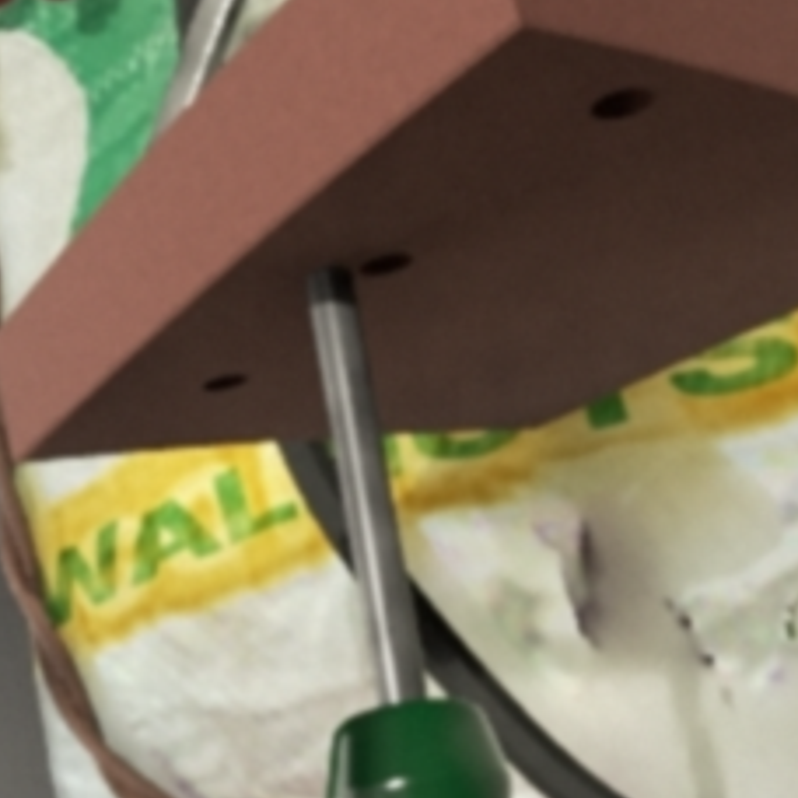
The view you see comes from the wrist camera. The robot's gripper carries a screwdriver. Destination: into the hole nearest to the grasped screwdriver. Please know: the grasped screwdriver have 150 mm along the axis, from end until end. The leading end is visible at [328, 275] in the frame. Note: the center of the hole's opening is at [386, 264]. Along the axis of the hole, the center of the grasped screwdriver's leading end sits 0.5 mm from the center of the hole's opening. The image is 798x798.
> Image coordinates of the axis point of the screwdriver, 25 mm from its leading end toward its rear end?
[366, 484]
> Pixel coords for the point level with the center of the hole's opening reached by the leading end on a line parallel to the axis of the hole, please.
[327, 270]
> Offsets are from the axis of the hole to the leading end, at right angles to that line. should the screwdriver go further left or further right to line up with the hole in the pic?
further right
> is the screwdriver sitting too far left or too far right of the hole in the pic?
too far left
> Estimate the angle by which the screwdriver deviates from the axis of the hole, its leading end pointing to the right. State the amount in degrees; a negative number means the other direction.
2
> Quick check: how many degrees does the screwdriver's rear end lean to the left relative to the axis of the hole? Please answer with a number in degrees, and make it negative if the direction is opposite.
2
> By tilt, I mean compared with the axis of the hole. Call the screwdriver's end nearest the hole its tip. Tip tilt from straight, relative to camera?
11° away from the camera.
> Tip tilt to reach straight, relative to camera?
11° toward the camera.
